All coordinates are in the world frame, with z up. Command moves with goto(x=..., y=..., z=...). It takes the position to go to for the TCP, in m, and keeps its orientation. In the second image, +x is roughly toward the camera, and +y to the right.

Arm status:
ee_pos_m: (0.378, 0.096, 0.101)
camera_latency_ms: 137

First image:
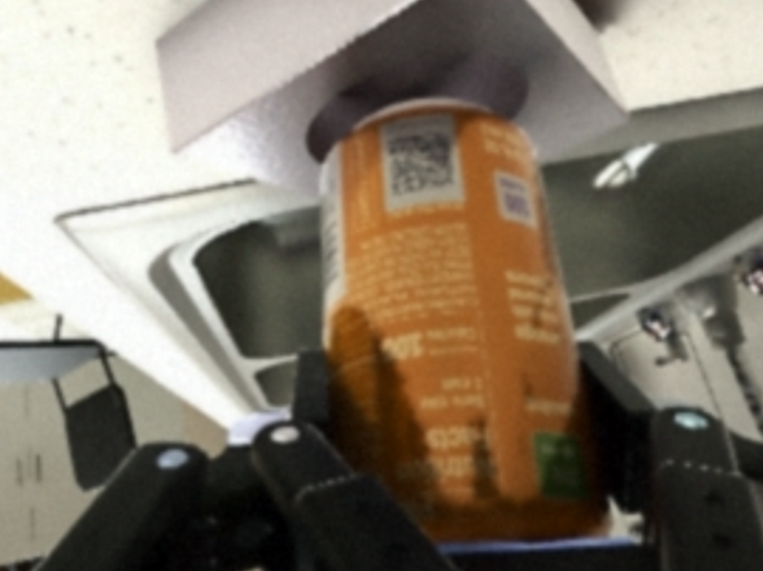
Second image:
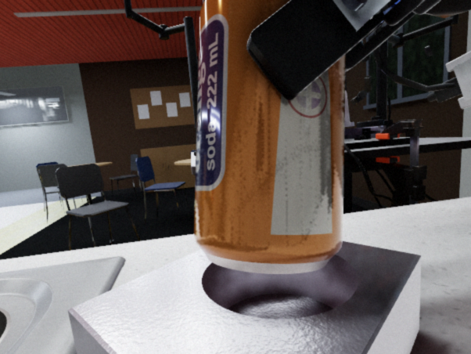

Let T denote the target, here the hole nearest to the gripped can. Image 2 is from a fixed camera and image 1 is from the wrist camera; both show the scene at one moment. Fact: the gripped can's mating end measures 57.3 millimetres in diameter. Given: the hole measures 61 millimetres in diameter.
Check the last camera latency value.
137 ms

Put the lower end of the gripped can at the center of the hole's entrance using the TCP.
goto(x=0.376, y=0.100, z=0.094)

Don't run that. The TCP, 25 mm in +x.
goto(x=0.403, y=0.096, z=0.101)
